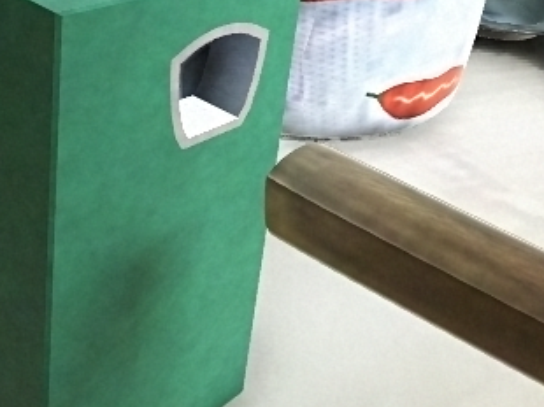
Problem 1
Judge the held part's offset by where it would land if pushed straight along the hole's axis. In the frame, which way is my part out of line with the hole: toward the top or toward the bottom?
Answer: bottom
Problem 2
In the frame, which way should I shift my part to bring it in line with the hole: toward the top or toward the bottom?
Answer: top
